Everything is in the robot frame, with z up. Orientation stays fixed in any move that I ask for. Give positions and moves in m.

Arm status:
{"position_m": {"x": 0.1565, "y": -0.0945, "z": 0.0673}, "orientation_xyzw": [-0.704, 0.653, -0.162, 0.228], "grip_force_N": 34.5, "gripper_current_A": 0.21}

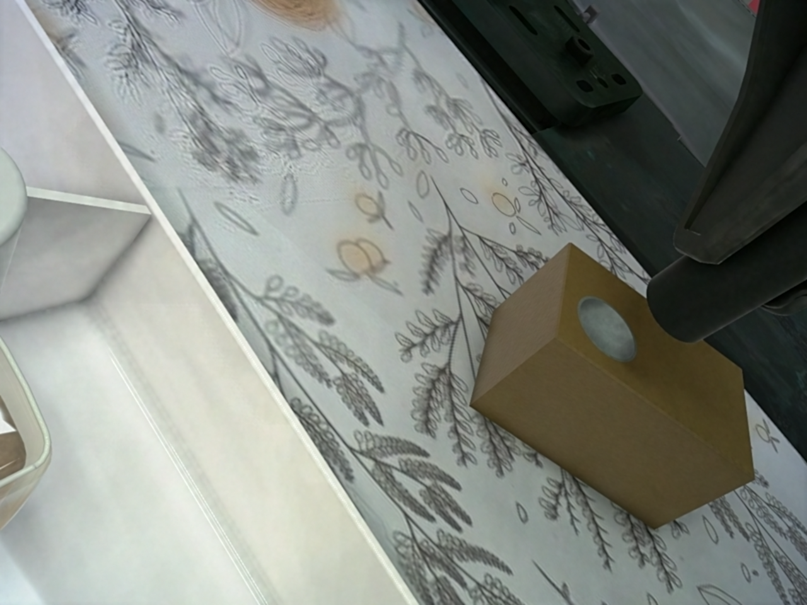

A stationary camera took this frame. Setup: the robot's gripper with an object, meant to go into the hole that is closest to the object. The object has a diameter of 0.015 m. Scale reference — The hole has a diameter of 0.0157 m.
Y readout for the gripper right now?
-0.0945
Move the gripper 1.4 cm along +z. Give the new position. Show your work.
Now at {"x": 0.1565, "y": -0.0945, "z": 0.0673}
Move by {"x": 0.0000, "y": 0.0000, "z": 0.0140}
x: 0.1565 + 0.0000 = 0.1565
y: -0.0945 + 0.0000 = -0.0945
z: 0.0673 + 0.0140 = 0.0813
Final answer: {"x": 0.1565, "y": -0.0945, "z": 0.0813}
